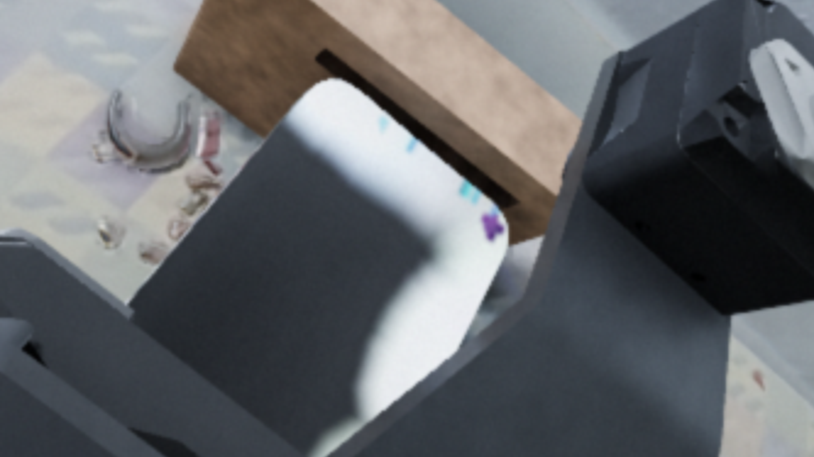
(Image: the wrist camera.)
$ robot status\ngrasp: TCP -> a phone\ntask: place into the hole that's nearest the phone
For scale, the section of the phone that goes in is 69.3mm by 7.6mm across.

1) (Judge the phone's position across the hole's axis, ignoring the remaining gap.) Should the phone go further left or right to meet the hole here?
left

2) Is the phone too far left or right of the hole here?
right

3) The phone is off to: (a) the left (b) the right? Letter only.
b

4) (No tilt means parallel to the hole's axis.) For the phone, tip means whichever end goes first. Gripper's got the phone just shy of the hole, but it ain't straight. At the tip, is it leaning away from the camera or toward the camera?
Toward

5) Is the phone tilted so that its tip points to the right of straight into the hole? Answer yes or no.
yes
